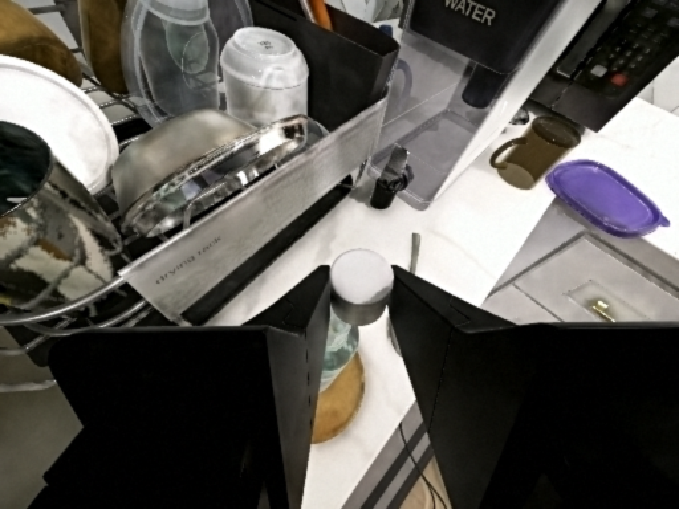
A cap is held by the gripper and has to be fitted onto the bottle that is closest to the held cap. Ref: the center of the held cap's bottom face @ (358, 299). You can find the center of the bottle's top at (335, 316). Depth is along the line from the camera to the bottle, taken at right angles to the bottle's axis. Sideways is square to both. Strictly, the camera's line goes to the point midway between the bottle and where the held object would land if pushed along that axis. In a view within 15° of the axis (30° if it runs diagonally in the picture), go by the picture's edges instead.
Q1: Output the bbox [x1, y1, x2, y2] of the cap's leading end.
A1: [330, 274, 386, 326]
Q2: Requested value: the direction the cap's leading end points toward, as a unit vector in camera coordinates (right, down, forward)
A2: [0.00, 0.54, 0.84]
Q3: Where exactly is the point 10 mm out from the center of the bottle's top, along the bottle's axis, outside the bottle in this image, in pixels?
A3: (338, 308)
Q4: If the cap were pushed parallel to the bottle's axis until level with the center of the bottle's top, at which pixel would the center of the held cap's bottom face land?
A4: (350, 313)
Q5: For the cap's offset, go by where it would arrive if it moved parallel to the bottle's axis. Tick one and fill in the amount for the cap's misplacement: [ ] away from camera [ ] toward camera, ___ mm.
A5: Away from camera, 4.9 mm
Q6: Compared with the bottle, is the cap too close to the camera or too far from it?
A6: Too far
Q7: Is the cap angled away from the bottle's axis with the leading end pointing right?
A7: yes
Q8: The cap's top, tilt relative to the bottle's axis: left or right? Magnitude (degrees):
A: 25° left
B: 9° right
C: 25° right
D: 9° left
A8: D
